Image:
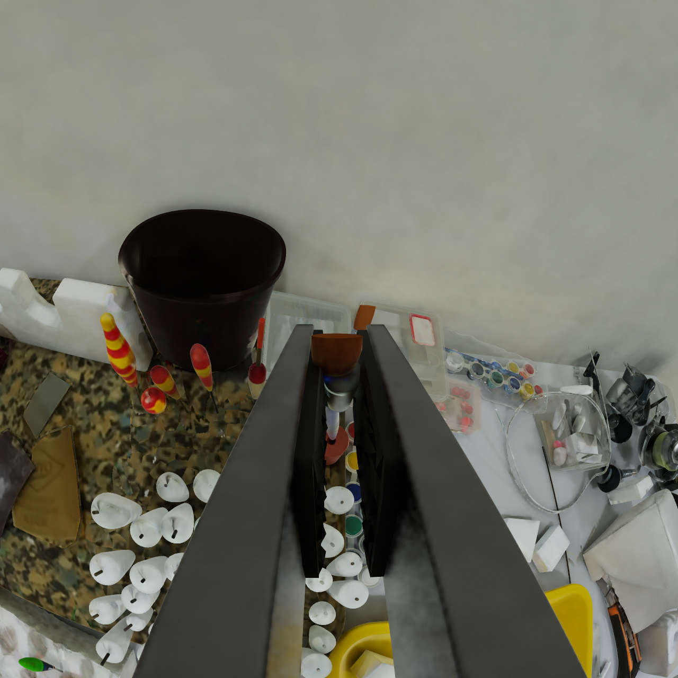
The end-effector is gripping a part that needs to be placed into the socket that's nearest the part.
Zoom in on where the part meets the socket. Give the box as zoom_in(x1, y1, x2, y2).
zoom_in(290, 380, 390, 480)
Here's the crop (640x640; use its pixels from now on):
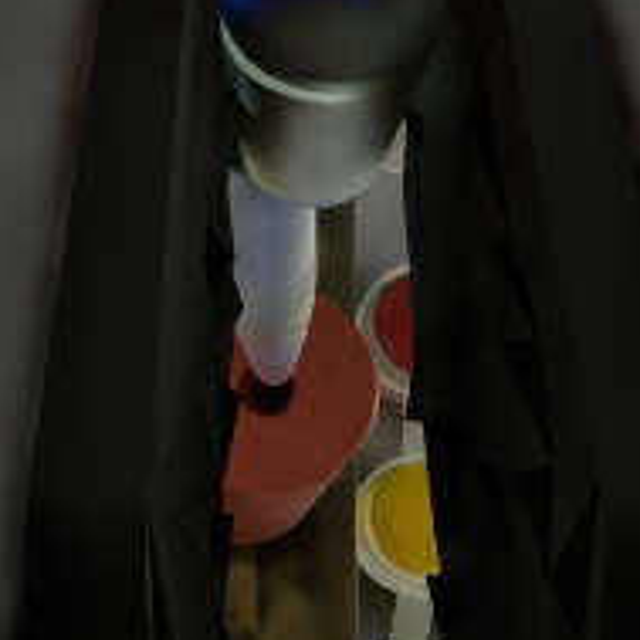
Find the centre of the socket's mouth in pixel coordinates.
x=265, y=388
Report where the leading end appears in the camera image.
x=274, y=368
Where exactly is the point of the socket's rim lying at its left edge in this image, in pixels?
x=236, y=388
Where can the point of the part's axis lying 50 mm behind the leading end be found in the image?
x=272, y=297
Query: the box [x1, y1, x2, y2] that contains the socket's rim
[237, 360, 294, 416]
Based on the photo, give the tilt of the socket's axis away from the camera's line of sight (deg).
4°
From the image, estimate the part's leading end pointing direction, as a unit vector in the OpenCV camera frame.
[-0.02, 0.37, 0.93]
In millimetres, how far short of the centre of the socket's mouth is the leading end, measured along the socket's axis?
Hard to tell from nearly end-on: roughly 4 to 26 mm. A look from the side would help.
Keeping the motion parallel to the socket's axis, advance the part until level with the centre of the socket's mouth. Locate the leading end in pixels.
x=285, y=371
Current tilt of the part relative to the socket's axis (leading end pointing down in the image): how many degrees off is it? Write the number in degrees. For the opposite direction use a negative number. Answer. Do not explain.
4
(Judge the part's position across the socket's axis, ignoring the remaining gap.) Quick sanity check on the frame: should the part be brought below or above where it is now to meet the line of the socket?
Below
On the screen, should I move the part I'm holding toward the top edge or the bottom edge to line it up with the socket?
bottom
